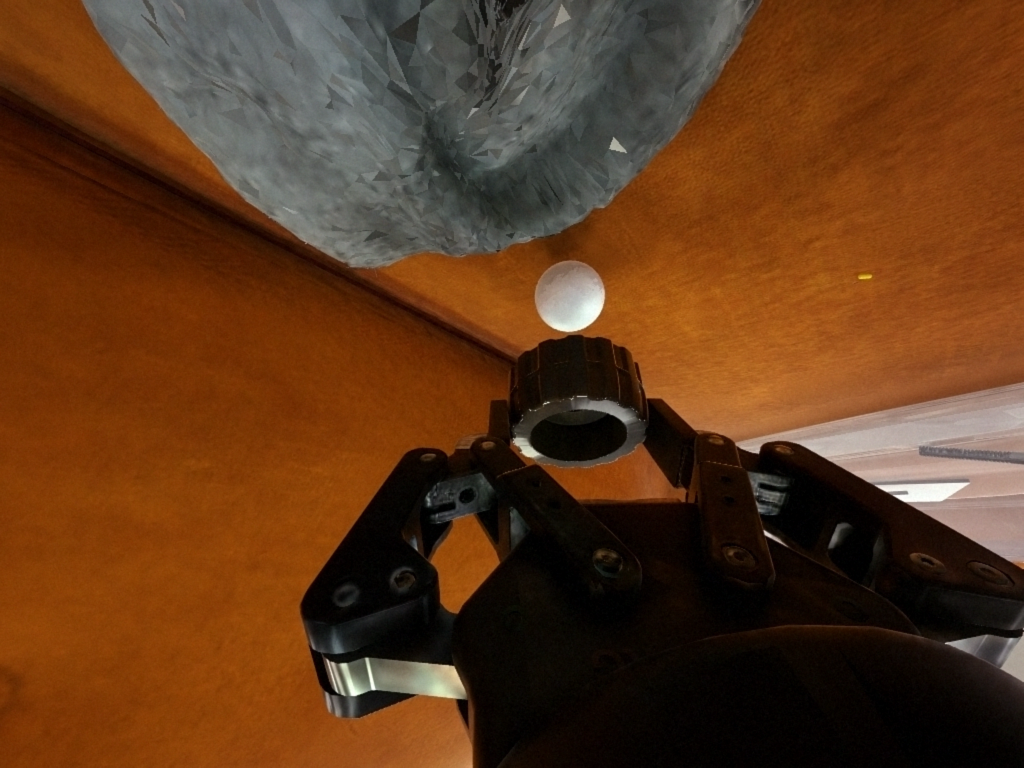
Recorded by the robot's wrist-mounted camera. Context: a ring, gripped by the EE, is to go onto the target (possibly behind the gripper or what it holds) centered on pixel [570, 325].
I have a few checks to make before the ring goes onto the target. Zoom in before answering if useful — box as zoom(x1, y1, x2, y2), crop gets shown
zoom(500, 290, 690, 480)
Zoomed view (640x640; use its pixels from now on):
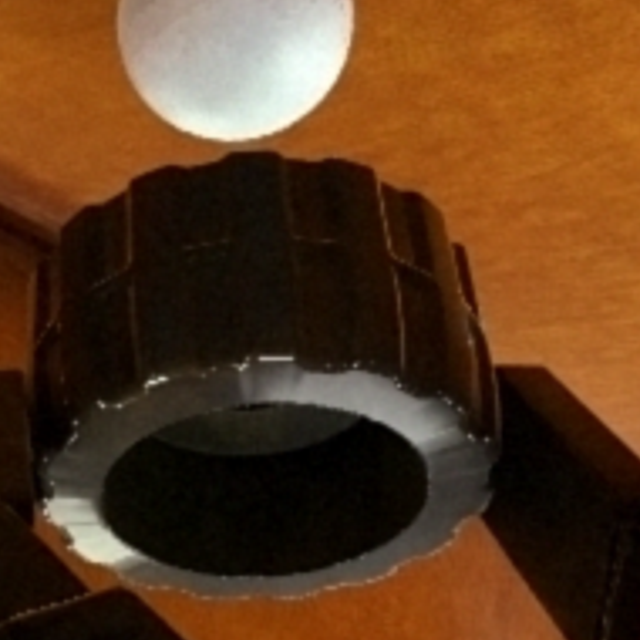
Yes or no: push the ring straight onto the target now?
No. Swing the ring's tail end 2.0° left and 14.5° away from the camera, pivoting on its leading end. Move the ring 3 mm away from the camera. Then guide it straight on.
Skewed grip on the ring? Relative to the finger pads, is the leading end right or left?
right
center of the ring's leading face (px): (243, 306)
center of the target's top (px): (238, 118)
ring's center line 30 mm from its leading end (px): (261, 487)
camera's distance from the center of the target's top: 19.9 cm
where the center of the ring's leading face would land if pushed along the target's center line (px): (233, 108)
